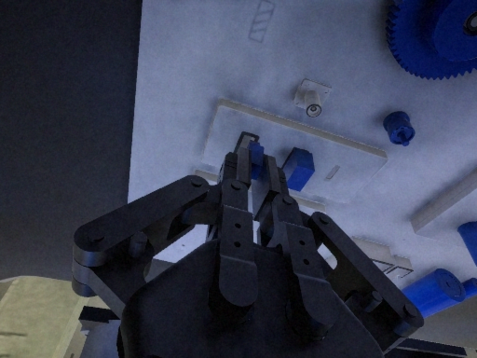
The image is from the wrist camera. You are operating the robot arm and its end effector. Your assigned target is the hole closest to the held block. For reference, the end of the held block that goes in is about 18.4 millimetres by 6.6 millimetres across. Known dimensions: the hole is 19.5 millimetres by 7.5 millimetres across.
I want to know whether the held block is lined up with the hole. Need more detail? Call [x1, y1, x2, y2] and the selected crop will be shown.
[220, 110, 320, 210]
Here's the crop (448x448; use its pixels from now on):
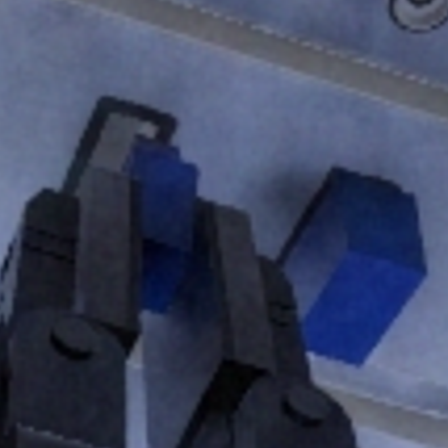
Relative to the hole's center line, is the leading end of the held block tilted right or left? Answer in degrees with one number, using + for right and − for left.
-5
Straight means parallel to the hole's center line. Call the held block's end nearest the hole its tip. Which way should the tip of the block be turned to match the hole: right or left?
Right
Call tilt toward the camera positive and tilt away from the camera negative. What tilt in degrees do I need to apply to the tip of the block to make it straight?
+19°
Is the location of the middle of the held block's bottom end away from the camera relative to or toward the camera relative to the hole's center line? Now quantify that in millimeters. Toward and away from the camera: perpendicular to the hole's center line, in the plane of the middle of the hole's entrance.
Away, 1.1 mm
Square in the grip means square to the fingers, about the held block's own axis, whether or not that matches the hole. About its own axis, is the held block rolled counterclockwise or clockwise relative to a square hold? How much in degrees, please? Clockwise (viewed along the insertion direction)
Counterclockwise, 1°
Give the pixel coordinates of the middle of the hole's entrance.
(113, 167)
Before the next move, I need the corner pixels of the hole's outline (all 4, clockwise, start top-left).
(110, 110), (160, 126), (116, 220), (69, 206)
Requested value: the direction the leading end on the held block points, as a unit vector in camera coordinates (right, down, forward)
[-0.02, -0.46, 0.89]
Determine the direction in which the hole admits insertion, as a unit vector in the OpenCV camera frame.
[0.08, -0.72, 0.69]
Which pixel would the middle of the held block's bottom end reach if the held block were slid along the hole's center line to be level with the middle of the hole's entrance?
(137, 175)
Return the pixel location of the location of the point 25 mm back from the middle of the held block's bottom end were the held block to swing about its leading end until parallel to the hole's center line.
(125, 319)
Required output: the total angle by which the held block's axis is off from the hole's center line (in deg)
19°
